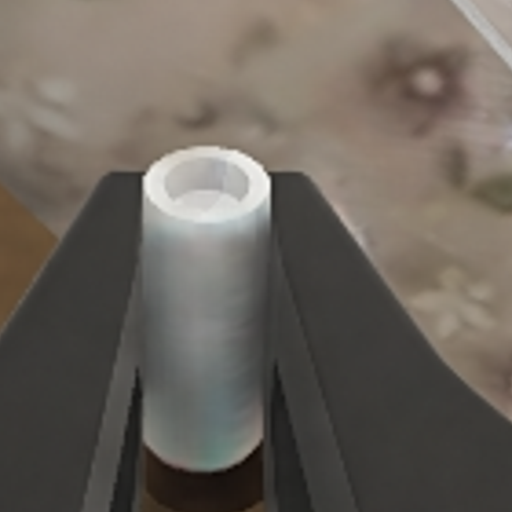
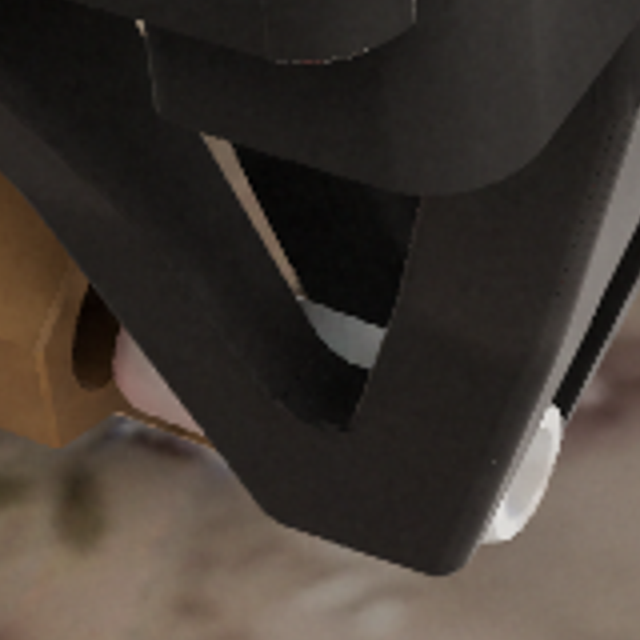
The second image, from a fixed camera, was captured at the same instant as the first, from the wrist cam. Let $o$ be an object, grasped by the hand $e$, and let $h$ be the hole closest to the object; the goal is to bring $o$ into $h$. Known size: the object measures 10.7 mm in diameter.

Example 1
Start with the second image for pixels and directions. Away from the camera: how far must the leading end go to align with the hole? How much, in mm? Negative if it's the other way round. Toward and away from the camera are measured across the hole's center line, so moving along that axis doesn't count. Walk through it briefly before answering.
The second image: leading end at [148, 326], hole at [119, 303]
The first image: leading end at [201, 433], hole at [208, 463]
Let g be the gap along the axis, d the offset away from the second image's camera, and s the offset downward in the second image
s ≈ 0.8 mm
In the second image it looks 2.3 mm out along the axis: 0.93 g + 0.38 d = 2.3
In the first image it looks -0.7 mm across the axis (right is positive): -0.65 d + 0.76 s = -0.7
Solving: g = 1.7 mm, d = 2.0 mm
So: -2.0

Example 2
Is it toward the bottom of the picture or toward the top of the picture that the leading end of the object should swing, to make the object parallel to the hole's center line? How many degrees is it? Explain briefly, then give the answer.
Leading end at [148, 326]
20 mm back along its center line: [414, 429]
If it were straight, that would be at [415, 427]
The difference has a component of 2.4 px toward the bottom of the picture
At about 15.4 px/mm, that's 2.4 / 15.4 = 0.2 mm
Its rear end leans asin(0.2 / 20) = 1° that way, so its leading end points toward the top of the picture
So: down, 1°
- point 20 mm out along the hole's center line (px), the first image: [212, 299]
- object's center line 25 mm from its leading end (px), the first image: [206, 216]
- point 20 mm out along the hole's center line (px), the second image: [386, 404]
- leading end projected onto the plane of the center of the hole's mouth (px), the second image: [125, 318]
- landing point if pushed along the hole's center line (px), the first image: [201, 446]
